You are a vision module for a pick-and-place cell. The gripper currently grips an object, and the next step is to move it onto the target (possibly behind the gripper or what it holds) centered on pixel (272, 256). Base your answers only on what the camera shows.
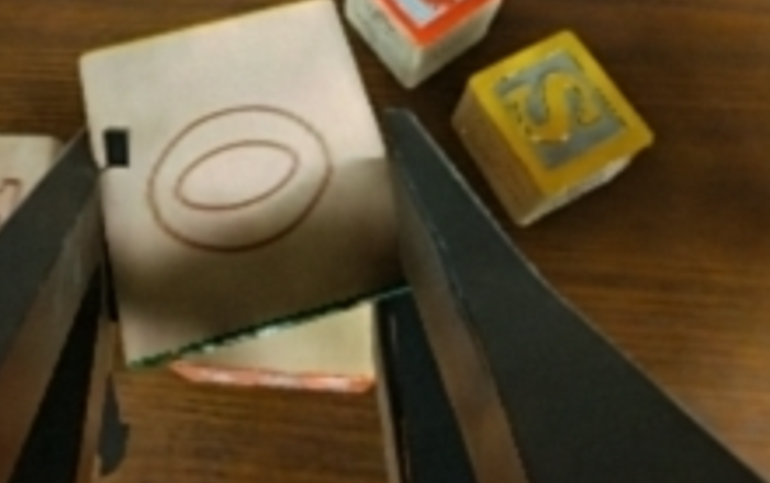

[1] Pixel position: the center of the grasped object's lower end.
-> (236, 206)
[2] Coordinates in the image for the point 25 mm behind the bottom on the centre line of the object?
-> (240, 167)
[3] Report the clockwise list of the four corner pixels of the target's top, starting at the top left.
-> (185, 150), (364, 157), (376, 382), (168, 368)
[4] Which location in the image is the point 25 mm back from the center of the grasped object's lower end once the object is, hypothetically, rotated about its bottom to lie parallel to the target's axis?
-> (221, 152)
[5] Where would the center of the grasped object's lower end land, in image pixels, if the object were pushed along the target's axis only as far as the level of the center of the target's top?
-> (244, 238)
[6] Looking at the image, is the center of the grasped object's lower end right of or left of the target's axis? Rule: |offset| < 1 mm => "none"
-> left
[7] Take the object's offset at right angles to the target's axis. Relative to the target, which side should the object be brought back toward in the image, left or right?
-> Right
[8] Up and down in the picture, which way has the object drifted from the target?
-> Up
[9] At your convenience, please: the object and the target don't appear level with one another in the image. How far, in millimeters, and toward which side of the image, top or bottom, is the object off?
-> Toward the top, 3 mm
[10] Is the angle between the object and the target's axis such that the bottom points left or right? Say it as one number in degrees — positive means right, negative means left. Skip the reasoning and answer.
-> -5
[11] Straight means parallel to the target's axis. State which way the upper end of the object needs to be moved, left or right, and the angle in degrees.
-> Left, 5 degrees
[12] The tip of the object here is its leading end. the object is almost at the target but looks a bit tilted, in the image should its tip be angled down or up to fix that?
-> its tip should be angled down.
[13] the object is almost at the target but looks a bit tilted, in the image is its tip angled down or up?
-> its tip is angled up.
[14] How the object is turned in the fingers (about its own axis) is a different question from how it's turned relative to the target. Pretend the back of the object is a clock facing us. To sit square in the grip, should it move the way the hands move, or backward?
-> It should move the way the hands move, 15°.
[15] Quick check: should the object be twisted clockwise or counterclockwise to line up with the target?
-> clockwise
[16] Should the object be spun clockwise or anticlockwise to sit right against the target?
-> clockwise
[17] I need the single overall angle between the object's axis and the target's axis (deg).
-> 6°
